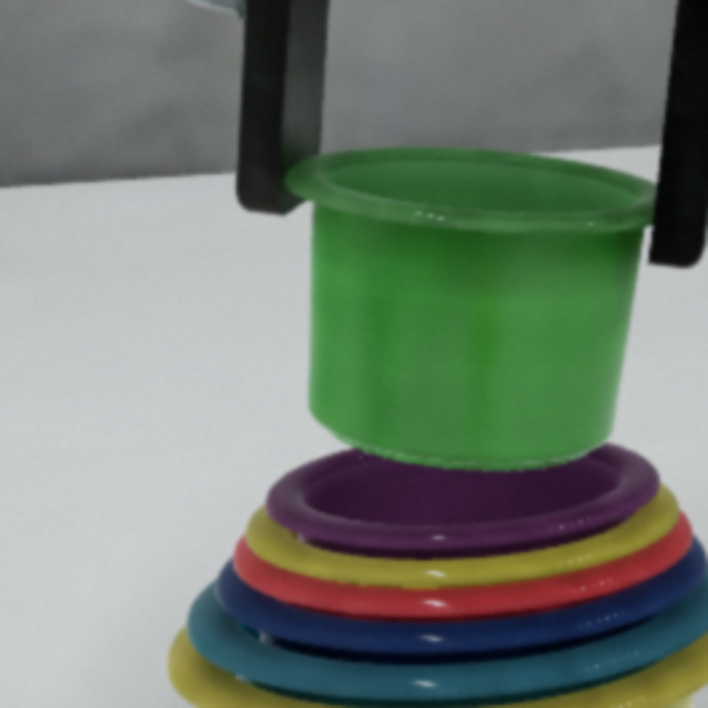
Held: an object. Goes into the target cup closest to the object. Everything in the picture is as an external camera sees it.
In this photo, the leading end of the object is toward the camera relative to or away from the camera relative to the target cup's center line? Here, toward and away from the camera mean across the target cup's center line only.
toward
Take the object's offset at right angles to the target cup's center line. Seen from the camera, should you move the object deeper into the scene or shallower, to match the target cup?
Deeper
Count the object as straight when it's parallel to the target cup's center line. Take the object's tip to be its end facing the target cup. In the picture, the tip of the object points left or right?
left
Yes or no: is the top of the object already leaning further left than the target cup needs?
no
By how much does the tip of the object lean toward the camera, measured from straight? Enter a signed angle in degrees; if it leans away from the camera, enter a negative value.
-2°
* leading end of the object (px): (458, 431)
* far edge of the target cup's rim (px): (458, 436)
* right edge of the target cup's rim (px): (625, 466)
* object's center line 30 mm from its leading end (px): (476, 227)
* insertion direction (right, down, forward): [0.08, 0.94, 0.32]
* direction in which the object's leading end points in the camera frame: [-0.06, 0.93, 0.36]
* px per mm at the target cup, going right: 6.7
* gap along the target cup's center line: 9 mm
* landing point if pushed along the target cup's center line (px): (462, 492)
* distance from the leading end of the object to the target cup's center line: 9 mm
